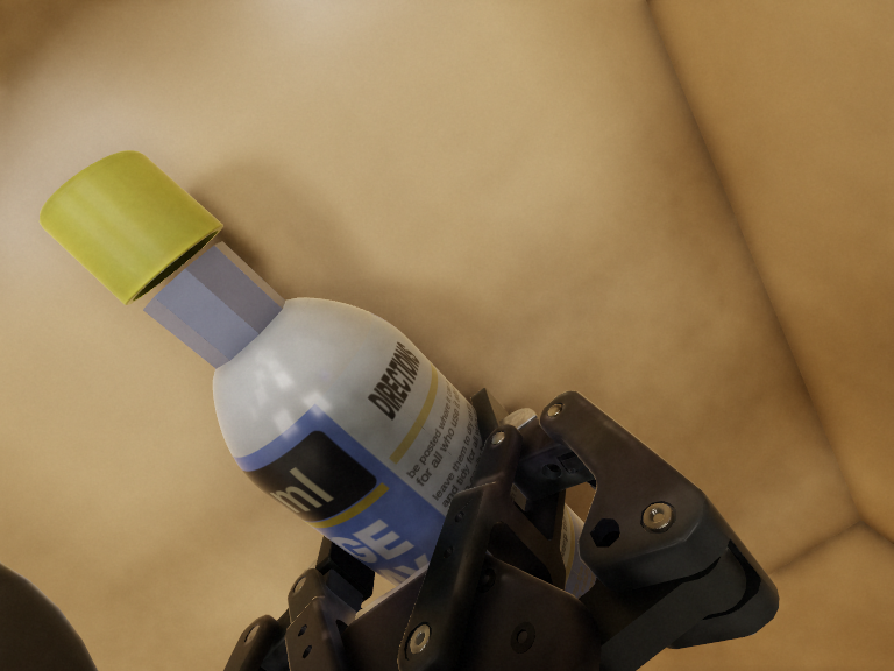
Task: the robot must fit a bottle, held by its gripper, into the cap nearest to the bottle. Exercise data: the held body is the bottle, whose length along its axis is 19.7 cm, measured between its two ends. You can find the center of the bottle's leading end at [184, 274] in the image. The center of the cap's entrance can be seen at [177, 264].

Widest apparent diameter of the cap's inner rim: 110 px
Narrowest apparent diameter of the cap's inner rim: 8 px
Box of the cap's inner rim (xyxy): [133, 230, 217, 300]
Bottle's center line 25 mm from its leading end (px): [253, 335]
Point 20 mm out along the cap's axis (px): [232, 315]
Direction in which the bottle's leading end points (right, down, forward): [-0.62, -0.69, -0.38]
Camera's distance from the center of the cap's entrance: 15.0 cm
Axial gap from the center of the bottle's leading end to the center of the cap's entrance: 3.1 mm
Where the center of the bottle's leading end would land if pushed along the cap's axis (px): [175, 265]
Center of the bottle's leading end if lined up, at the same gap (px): [186, 272]

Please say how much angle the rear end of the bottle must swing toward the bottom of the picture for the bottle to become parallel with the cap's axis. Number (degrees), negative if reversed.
1

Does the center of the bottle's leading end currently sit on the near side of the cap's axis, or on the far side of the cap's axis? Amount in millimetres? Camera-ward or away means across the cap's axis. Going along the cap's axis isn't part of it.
Unclear from this view: probably between 16.0 mm to the near side and 3.0 mm to the far side. I'd look again from closer, or from another side.
